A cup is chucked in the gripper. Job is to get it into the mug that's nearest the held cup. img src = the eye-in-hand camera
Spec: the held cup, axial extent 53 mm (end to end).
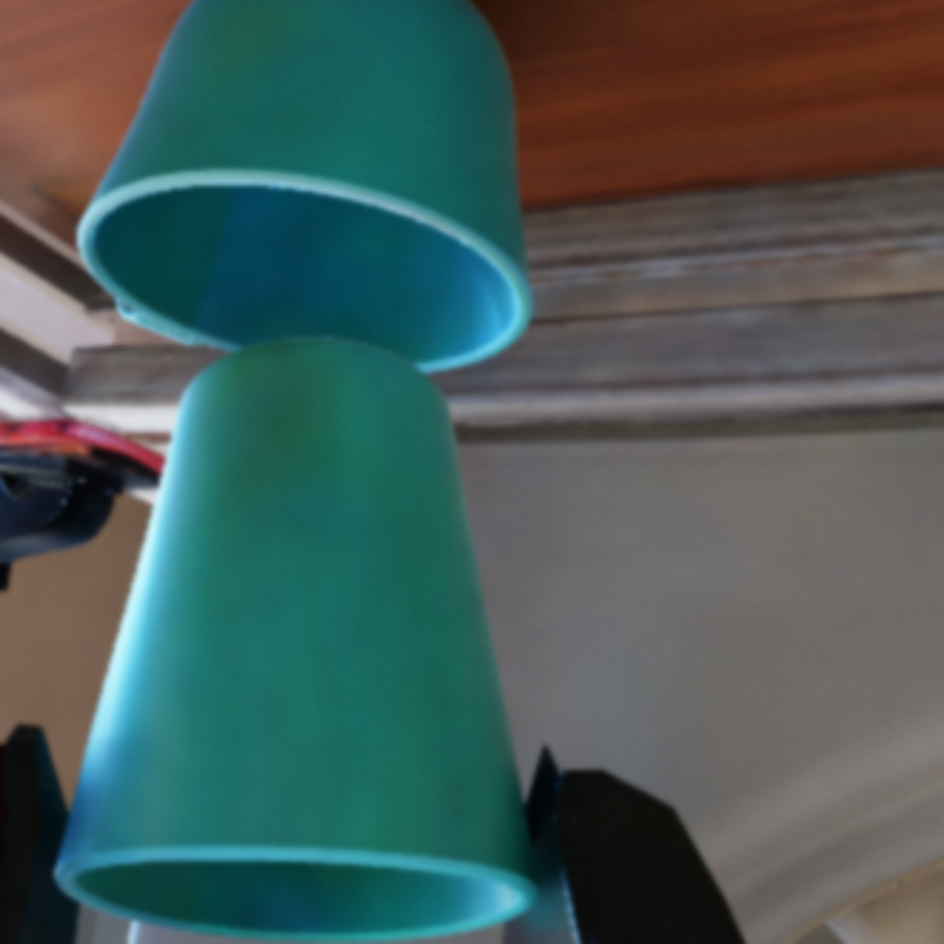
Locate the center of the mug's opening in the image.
(301, 294)
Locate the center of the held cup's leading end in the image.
(315, 419)
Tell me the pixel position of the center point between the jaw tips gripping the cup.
(297, 817)
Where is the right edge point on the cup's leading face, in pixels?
(448, 430)
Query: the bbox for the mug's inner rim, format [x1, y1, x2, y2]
[91, 187, 516, 371]
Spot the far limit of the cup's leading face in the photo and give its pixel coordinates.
(305, 490)
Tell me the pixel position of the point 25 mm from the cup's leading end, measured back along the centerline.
(307, 625)
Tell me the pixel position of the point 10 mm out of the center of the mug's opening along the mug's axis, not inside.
(288, 367)
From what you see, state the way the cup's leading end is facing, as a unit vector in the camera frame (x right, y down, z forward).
[0.04, -0.74, 0.67]
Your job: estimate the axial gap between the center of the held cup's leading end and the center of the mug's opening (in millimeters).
19.4
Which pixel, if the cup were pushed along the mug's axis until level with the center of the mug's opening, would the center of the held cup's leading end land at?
(341, 261)
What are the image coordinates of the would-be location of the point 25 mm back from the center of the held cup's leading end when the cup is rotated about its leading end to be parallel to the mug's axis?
(276, 643)
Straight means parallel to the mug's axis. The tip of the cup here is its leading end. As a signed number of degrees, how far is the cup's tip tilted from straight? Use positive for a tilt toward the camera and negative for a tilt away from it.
-20°
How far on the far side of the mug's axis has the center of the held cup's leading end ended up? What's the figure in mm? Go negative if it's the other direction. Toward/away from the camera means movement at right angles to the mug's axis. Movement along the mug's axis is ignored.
-11.8
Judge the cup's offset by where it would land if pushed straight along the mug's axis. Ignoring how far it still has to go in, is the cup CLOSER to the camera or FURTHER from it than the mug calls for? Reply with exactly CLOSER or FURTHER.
CLOSER
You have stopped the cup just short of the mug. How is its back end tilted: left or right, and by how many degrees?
Right, 6°
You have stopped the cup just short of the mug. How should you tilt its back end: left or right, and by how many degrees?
Left, 6°
